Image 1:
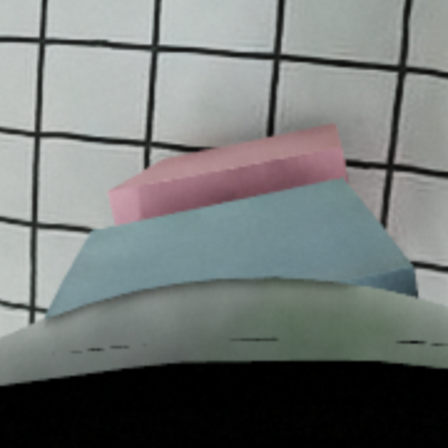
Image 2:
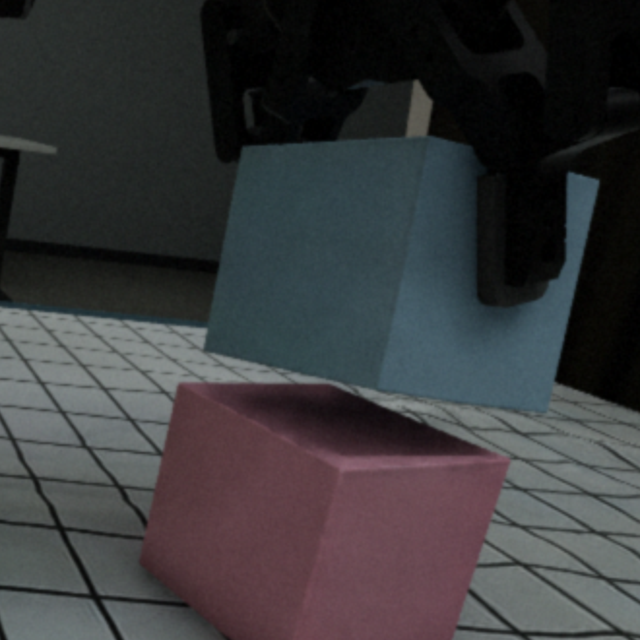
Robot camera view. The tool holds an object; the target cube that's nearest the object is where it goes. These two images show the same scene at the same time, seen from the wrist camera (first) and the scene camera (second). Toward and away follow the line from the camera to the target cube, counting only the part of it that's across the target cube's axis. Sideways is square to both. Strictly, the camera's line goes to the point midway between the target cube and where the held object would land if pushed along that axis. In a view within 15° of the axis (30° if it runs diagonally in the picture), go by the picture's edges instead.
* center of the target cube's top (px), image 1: [245, 283]
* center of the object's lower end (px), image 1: [241, 321]
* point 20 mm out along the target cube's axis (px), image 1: [237, 305]
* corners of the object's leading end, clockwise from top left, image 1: [89, 228], [342, 176], [377, 398], [151, 443]
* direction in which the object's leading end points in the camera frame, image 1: [-0.01, -0.18, 0.98]
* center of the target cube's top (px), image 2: [334, 418]
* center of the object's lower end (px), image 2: [364, 382]
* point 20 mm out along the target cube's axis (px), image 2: [350, 359]
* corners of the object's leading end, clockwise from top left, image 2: [202, 353], [354, 372], [549, 414], [377, 395]
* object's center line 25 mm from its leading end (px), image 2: [379, 305]
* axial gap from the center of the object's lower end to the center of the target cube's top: 12.8 mm
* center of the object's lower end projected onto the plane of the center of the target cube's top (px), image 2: [354, 419]
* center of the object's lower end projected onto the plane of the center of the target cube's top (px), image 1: [246, 306]

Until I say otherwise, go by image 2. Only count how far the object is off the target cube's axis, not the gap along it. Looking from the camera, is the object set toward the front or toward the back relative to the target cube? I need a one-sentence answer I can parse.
It is set toward the back.

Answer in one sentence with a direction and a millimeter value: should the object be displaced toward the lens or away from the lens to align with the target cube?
It should be displaced 4.8 mm toward the lens.

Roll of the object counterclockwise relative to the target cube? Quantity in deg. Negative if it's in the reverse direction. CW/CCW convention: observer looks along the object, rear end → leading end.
0

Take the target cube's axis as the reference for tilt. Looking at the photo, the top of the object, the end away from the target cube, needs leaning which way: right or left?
right

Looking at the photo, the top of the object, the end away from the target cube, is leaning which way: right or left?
left

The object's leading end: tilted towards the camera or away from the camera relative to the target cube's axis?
towards

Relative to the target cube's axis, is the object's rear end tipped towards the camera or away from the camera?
away
